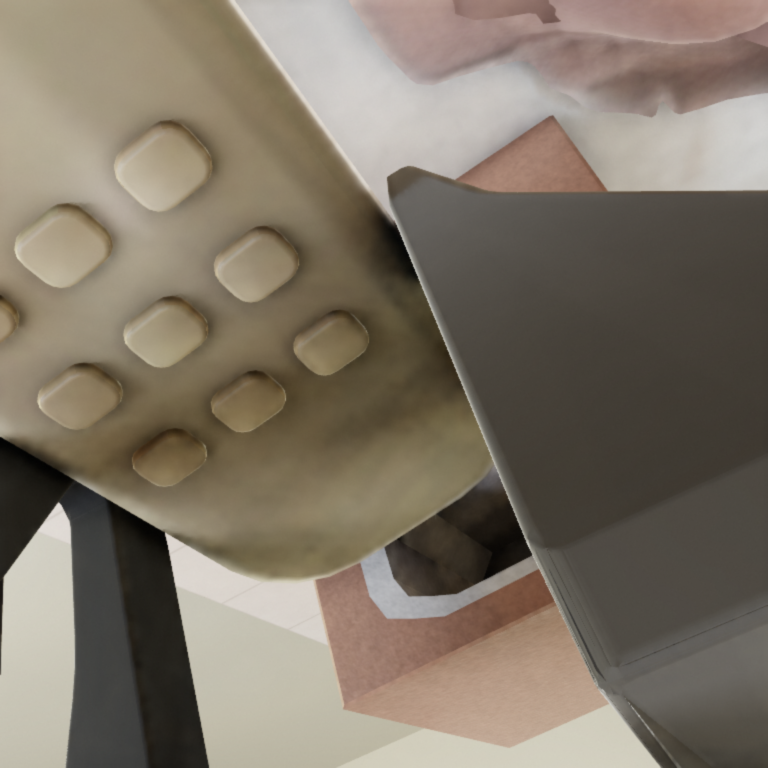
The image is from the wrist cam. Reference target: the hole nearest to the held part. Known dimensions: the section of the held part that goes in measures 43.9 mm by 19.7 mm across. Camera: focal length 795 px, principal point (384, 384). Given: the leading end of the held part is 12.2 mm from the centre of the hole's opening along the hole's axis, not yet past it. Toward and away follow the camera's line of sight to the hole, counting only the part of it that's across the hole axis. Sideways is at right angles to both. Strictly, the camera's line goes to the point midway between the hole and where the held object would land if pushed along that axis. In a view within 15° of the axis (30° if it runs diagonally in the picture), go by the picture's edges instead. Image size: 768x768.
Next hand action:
Swing the held part's rear end 5° down in the image and 7° towards the camera, pivoting on its leading end. Twist it 6° clockwise, as seen from its rear end. Shift the held part 1.07 cm up in the image and 0.63 cm towards the camera. Then push it straight in.

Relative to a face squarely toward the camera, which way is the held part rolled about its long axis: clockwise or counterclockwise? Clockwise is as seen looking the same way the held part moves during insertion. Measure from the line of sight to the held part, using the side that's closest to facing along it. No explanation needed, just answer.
clockwise

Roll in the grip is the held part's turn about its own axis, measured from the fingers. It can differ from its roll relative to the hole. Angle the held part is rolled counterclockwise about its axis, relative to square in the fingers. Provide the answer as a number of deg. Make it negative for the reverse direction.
5

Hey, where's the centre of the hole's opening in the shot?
(513, 488)

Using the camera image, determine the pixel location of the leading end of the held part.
(402, 498)

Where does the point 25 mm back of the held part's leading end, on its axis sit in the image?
(296, 403)

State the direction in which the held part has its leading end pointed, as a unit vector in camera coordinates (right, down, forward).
[0.52, 0.55, 0.66]

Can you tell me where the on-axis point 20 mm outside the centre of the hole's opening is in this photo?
(454, 436)

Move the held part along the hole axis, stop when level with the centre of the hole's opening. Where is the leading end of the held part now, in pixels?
(441, 524)
